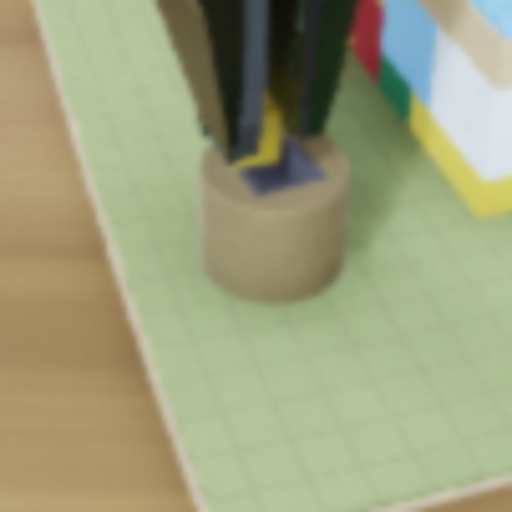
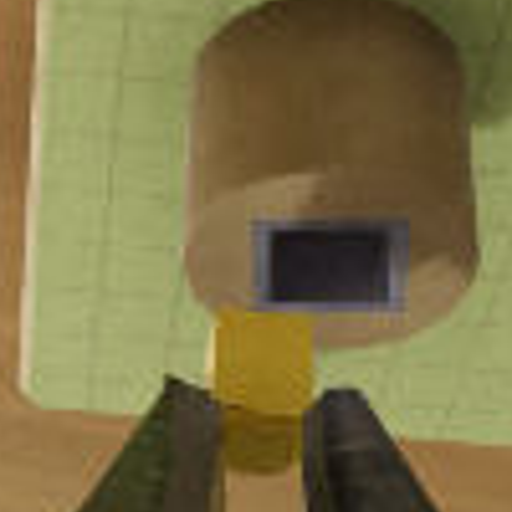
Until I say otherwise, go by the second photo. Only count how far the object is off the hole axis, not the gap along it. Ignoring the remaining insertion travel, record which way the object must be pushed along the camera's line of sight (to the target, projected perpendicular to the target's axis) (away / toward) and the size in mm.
Toward, 2.0 mm
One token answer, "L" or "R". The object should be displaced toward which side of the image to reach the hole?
R
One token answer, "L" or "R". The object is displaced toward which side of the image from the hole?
L
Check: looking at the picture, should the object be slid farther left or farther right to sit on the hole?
Farther right
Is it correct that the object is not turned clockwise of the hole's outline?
No
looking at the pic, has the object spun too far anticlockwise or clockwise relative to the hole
clockwise
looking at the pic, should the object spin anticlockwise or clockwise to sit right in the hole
anticlockwise
